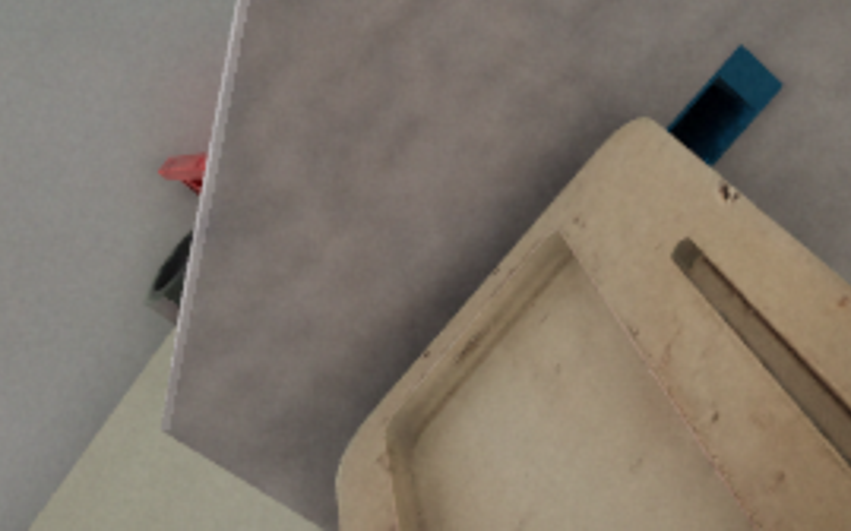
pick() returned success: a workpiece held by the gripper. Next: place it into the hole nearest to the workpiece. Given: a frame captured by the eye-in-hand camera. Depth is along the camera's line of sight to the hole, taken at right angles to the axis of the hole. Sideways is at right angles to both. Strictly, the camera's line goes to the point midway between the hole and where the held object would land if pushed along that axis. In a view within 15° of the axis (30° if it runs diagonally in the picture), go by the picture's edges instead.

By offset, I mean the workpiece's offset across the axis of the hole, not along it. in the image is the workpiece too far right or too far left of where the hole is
too far left

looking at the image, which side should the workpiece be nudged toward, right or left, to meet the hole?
right

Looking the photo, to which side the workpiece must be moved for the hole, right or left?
Right
